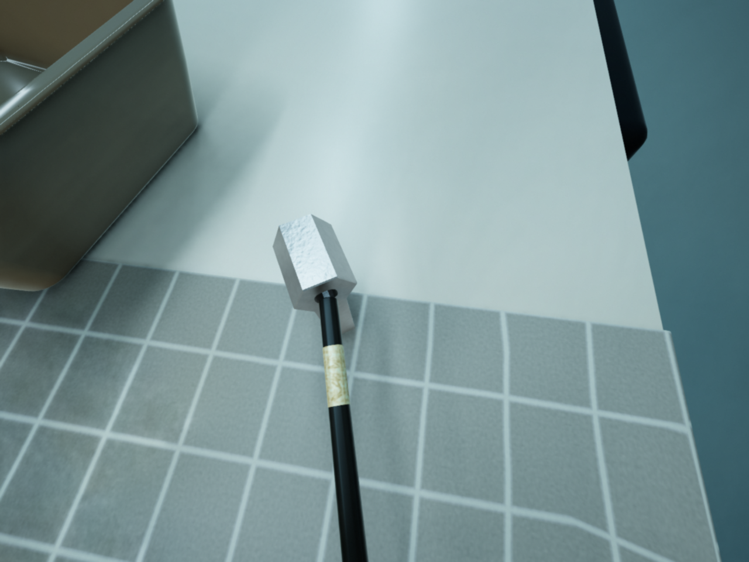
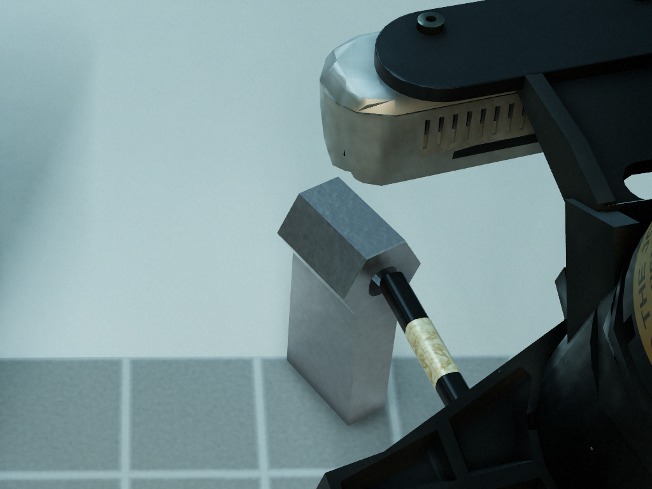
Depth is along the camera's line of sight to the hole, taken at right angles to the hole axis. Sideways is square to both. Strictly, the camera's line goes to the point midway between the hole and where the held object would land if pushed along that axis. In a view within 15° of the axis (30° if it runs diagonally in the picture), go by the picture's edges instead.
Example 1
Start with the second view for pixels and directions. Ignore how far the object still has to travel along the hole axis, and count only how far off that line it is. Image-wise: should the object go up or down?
Down
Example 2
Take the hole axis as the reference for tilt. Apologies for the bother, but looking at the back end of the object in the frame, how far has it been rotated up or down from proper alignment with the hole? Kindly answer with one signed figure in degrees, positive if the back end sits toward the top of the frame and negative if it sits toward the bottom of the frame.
-13°
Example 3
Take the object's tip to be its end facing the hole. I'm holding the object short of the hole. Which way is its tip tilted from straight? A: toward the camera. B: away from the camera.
B
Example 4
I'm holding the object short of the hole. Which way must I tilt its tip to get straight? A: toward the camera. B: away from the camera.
A
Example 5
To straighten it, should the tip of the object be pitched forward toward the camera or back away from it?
The tip should be pitched forward toward the camera.
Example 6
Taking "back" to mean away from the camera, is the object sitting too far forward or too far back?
too far forward
